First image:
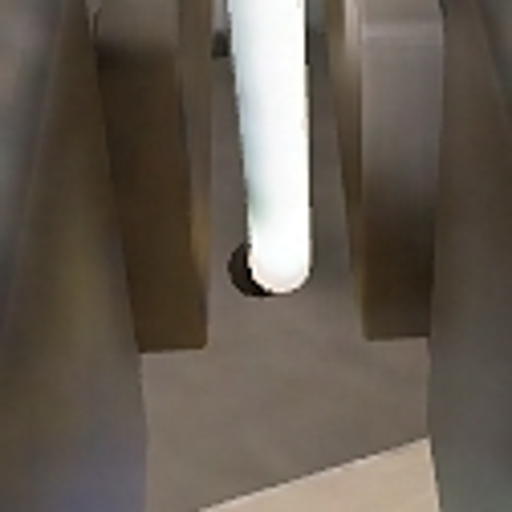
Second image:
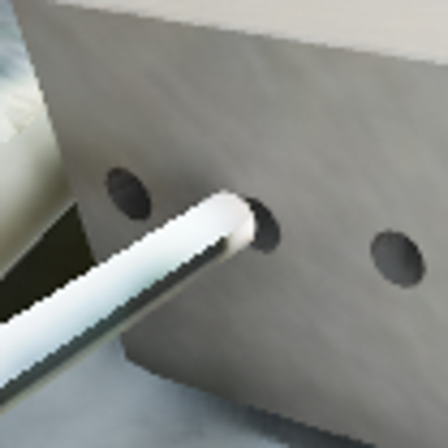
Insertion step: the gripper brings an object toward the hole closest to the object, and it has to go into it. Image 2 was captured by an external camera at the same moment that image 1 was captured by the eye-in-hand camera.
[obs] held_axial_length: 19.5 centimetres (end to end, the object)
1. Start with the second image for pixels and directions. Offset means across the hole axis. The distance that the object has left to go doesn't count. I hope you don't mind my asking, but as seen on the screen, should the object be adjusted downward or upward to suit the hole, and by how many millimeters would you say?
Downward, 2 mm
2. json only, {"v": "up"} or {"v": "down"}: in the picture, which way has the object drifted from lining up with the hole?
{"v": "up"}
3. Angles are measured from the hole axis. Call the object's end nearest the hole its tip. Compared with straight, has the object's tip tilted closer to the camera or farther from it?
Farther from the camera.
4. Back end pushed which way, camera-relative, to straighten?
Away from the camera.
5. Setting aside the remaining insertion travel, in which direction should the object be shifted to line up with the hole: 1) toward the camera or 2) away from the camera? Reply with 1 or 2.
1
